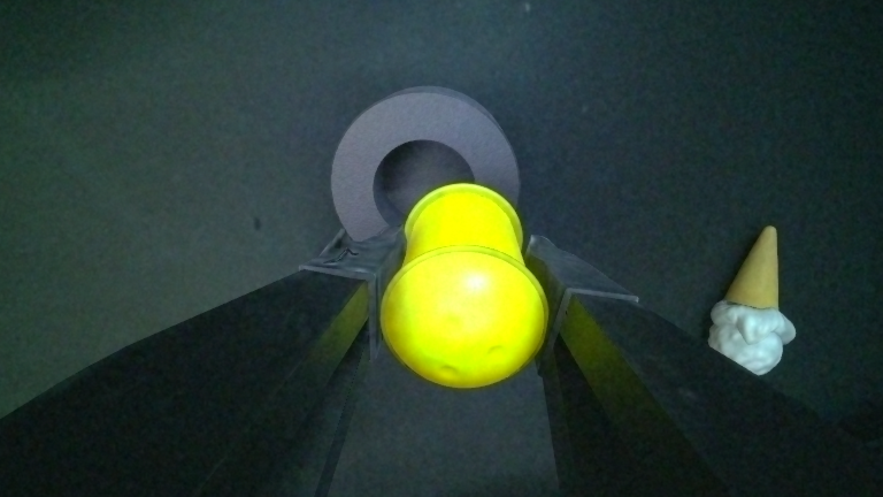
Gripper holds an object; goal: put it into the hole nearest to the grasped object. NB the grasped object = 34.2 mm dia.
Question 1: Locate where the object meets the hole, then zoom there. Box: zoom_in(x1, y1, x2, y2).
zoom_in(320, 50, 630, 360)
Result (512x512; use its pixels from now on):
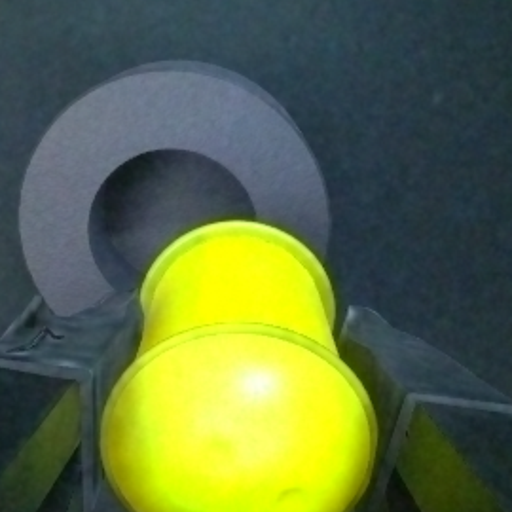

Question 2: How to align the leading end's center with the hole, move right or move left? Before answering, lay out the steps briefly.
Leading end at [235, 314], hole at [172, 235]
Gap along the axis ≈ 29.6 mm
Pushed straight in, it lands at [234, 259]
Its miss has a component of 63.7 px right
Scale that way ≈ 4.66 px/mm
Offset = 63.7 / 4.66 = 13.7 mm
Answer: left

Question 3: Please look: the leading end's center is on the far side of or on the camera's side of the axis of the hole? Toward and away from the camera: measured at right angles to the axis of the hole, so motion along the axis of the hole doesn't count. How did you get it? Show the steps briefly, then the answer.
Leading end at [235, 314], hole at [172, 235]
Gap along the axis ≈ 29.6 mm
Pushed straight in, it lands at [234, 259]
Its miss has a component of 16.6 px away from the camera
Scale that way ≈ 4.46 px/mm
Offset = 16.6 / 4.46 = 3.7 mm
Answer: far side
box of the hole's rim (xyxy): [87, 149, 258, 313]
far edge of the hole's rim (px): [166, 313]
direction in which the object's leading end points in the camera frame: [0.04, -0.41, 0.91]
